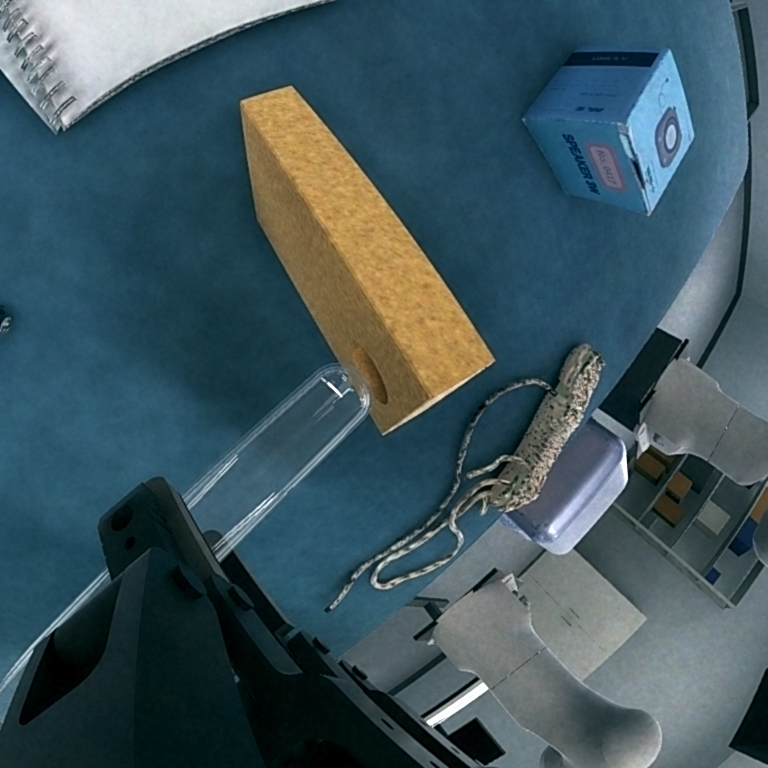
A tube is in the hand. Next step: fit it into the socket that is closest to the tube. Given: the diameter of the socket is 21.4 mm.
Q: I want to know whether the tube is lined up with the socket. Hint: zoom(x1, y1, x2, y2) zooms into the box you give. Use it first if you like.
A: zoom(120, 280, 470, 630)
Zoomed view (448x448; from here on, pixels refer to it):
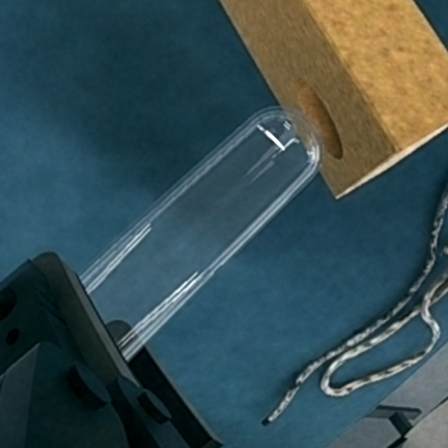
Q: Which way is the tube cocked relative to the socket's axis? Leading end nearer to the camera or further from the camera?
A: Further
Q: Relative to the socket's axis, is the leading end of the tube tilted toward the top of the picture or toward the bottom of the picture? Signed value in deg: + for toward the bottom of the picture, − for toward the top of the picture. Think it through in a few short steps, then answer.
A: Leading end at (308, 122)
50 mm back along its center line: (146, 275)
If it were straight, that would be at (117, 228)
The difference has a component of 52.6 px toward the bottom of the picture
At about 4.72 px/mm, that's 52.6 / 4.72 = 11.1 mm
Its back end leans asin(11.1 / 50) = 13° that way, so its leading end points toward the top of the picture
Answer: -13
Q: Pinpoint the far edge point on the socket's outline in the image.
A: (308, 123)
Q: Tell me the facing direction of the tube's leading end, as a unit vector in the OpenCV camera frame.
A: [0.63, -0.62, 0.47]
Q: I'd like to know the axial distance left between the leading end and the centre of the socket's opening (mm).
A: 2.0 mm
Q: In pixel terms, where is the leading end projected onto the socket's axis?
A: (310, 122)
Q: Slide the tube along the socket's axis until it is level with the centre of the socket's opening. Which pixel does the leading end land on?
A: (315, 118)
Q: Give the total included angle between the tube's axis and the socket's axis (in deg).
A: 19°
